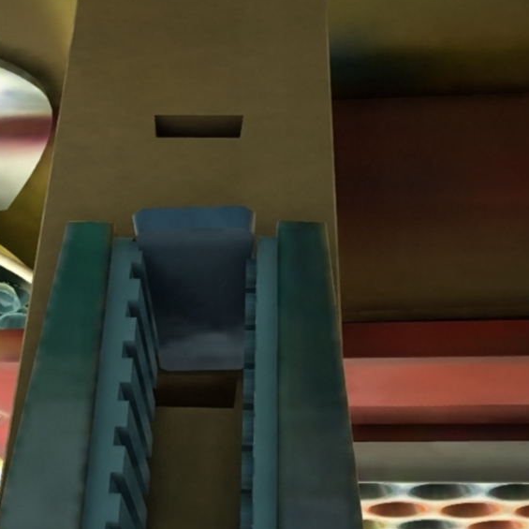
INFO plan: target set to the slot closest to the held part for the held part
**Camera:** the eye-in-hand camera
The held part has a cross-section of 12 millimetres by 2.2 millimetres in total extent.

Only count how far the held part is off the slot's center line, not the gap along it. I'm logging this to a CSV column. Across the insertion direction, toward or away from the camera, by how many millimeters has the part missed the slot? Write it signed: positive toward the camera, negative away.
-1.5
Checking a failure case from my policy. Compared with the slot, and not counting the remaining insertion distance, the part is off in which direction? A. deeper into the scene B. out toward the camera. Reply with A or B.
A
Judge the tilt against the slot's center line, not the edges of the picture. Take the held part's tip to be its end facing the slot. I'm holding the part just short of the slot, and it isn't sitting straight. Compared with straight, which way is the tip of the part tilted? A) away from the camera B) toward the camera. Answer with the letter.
A
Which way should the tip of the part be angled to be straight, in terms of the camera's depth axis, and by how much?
Toward the camera, 1.7°
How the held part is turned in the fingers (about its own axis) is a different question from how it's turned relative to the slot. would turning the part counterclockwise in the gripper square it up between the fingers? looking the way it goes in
no
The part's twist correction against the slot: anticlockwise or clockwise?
The twist correction is clockwise.
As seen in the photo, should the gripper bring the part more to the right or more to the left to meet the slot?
It should bring it more to the left.
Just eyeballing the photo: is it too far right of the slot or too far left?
It's too far right.
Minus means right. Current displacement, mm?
-3.0 mm
